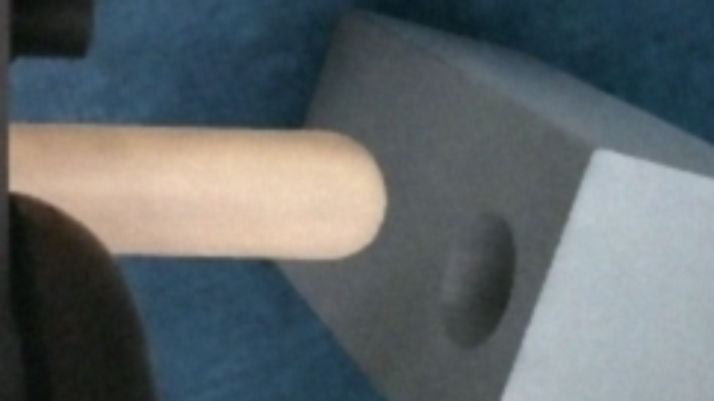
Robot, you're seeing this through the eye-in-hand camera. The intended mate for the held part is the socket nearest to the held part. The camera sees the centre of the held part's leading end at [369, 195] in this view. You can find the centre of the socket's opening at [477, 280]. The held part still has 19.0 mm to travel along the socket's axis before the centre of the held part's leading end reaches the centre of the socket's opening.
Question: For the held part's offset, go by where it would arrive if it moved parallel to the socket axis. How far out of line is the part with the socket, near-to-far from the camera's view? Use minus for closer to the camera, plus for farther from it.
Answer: -9.6 mm
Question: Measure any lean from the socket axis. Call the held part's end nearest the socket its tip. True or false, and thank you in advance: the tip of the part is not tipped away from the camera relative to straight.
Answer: False
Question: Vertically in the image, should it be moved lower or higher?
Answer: Lower
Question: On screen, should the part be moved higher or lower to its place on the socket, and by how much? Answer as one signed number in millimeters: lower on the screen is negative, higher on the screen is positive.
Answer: -6.4 mm
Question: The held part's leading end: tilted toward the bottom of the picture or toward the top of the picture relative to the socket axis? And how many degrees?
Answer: 13° up
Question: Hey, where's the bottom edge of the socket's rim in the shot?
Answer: [460, 349]
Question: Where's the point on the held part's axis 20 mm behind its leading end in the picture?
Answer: [205, 191]
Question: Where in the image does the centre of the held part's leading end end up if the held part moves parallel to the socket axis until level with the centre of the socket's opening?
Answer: [527, 239]
